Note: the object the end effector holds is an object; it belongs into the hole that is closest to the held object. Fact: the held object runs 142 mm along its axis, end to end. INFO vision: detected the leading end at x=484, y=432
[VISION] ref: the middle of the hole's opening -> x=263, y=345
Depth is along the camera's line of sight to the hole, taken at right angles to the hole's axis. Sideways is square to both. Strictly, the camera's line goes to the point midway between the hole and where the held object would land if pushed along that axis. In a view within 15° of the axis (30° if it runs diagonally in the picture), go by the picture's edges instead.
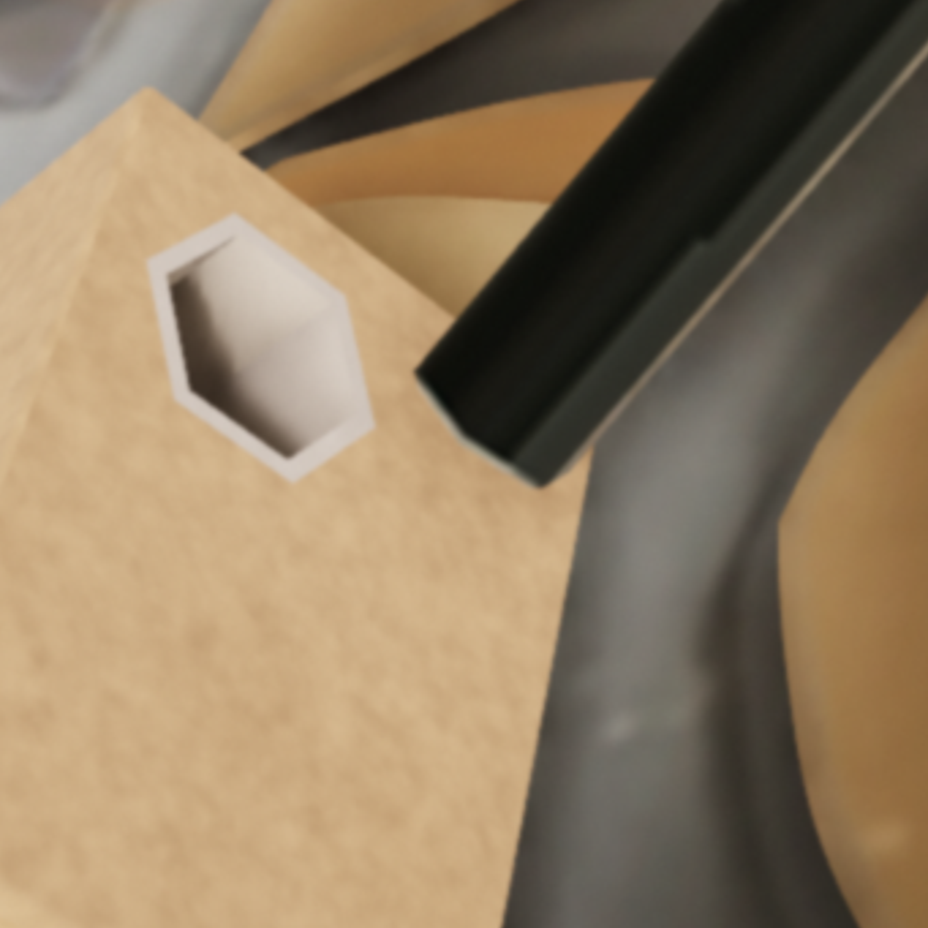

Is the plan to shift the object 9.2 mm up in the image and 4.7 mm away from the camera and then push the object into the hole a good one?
Not yet. Swing the object's tail end 15 deg down in the image and 20 deg toward the camera, pivoting on its leading end. Then make that move, and push it straight in.
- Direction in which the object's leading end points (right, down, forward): [-0.63, 0.73, 0.26]
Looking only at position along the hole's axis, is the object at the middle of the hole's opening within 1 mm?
No
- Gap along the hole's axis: 11.8 mm
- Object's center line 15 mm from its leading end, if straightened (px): x=717, y=280
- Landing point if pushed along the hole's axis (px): x=319, y=539
